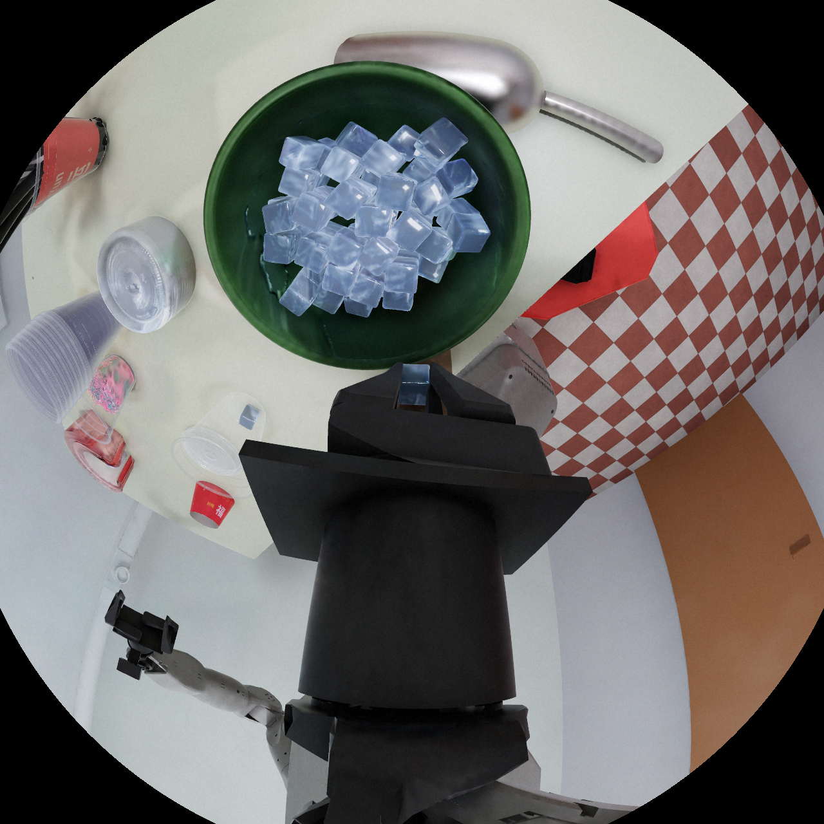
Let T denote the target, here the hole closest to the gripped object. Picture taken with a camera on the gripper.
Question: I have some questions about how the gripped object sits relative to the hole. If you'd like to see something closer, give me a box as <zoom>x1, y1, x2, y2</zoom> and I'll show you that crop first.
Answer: <zoom>350, 340, 450, 440</zoom>
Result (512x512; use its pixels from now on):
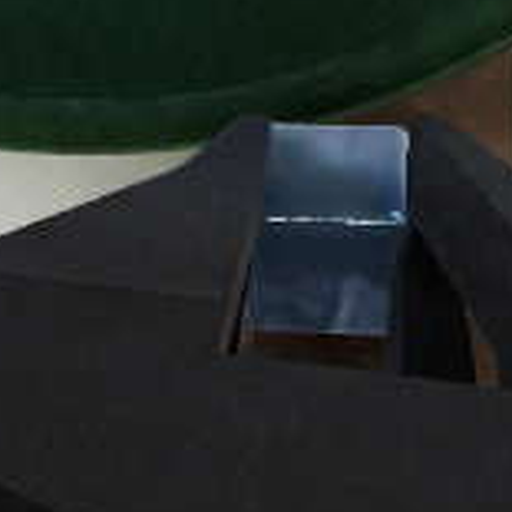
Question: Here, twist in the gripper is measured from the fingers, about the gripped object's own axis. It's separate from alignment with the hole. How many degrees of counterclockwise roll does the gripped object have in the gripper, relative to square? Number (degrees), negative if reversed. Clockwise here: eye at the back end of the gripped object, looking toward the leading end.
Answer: 0
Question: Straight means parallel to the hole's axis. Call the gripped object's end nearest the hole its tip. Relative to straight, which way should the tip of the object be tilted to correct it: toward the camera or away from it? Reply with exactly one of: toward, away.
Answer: toward
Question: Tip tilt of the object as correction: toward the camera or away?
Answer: As correction, the tip should be tilted 4° toward the camera.
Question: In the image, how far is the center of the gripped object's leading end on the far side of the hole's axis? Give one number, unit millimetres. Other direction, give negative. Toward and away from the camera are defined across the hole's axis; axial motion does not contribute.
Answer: -0.2
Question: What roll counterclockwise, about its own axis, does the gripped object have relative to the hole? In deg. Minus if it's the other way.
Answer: 1
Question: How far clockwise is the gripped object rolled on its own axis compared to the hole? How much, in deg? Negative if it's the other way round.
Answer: -1
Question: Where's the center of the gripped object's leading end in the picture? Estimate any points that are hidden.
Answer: (329, 284)
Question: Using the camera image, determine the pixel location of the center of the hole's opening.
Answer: (328, 295)
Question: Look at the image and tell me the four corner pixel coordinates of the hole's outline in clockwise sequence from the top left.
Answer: (253, 239), (412, 249), (410, 356), (238, 345)
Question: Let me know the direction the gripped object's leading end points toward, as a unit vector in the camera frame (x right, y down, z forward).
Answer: [0.00, 0.66, 0.75]
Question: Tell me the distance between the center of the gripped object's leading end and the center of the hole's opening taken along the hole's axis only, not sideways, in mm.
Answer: 2.0
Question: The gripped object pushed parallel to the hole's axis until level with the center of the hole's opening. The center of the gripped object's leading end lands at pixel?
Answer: (328, 296)
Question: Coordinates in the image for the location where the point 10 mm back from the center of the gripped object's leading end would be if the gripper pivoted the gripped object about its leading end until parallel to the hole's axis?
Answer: (332, 217)
